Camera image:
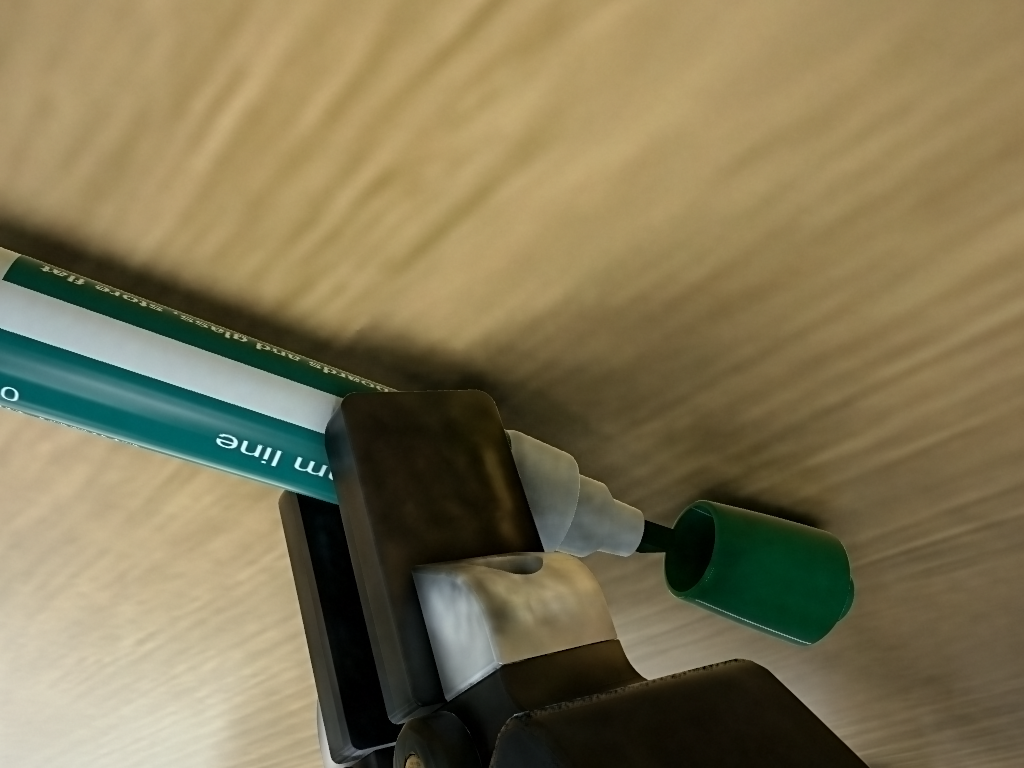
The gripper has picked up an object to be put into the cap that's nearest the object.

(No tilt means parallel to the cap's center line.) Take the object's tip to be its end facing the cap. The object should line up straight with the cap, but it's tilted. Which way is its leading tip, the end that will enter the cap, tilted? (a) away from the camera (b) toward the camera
a

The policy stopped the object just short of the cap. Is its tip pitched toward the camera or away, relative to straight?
Its tip is pitched away from the camera.

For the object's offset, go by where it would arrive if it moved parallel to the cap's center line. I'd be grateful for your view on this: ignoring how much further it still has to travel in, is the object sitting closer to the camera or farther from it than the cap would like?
closer

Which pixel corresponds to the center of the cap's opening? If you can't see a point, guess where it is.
(689, 548)

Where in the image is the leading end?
(668, 542)

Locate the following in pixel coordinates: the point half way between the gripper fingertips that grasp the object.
(381, 443)

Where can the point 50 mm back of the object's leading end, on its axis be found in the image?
(353, 438)

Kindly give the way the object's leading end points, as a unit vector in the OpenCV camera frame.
[0.89, 0.33, 0.32]

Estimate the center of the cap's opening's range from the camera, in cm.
15.1 cm

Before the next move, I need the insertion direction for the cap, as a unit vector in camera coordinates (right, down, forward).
[0.90, 0.33, 0.29]

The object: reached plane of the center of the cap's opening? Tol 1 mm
No

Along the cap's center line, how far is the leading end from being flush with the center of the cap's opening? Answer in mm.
5 mm

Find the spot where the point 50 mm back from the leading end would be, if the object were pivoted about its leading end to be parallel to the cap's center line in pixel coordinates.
(350, 439)

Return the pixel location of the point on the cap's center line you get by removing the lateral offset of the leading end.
(660, 538)

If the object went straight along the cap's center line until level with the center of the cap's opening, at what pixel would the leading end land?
(698, 552)
